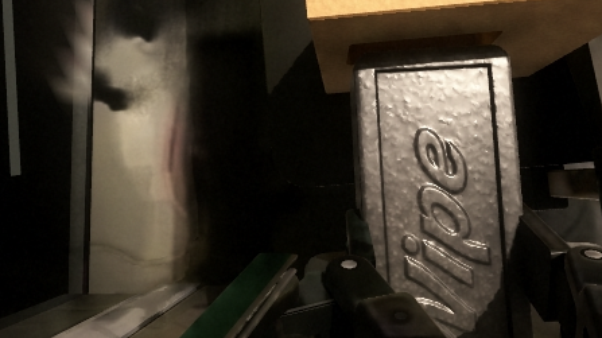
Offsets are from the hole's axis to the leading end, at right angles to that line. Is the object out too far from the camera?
No
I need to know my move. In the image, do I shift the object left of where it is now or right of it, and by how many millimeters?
Left of it, 1 mm
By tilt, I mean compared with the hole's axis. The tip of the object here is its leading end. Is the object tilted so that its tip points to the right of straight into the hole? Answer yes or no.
yes
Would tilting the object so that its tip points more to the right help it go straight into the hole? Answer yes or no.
no
